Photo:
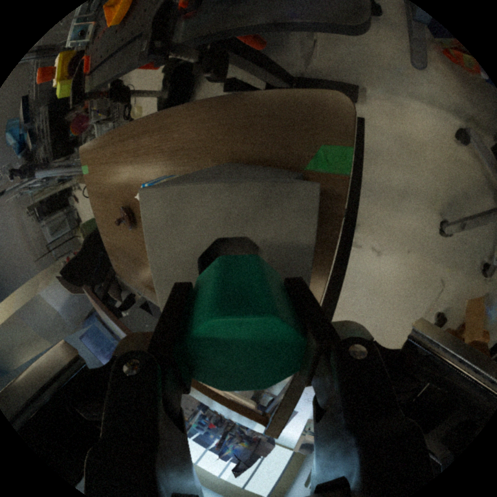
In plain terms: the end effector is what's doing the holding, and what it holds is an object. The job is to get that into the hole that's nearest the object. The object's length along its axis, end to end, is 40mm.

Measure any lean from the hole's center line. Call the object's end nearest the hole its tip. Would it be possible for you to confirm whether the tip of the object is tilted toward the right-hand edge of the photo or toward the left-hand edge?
It is tilted toward the right-hand edge.

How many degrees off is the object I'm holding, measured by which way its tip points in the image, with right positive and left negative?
5°

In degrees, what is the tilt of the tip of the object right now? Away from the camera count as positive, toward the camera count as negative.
+2°

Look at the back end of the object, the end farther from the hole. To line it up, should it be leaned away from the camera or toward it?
Away

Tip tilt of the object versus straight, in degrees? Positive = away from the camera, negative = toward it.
+2°

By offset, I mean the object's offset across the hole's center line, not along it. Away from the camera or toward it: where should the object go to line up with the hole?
Away from it
